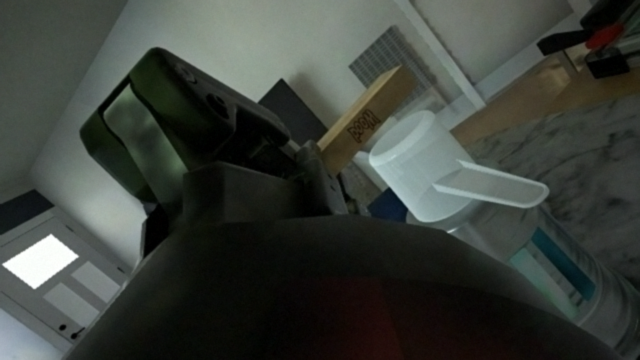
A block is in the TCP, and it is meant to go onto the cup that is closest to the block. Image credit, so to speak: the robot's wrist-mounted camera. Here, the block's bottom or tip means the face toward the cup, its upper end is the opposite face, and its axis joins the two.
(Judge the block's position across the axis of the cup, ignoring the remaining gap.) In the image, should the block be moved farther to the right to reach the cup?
Yes
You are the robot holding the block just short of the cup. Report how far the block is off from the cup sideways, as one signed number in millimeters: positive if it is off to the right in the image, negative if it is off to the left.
-12 mm
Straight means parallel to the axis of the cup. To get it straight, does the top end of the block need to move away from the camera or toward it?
Away
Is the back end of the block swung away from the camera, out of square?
No
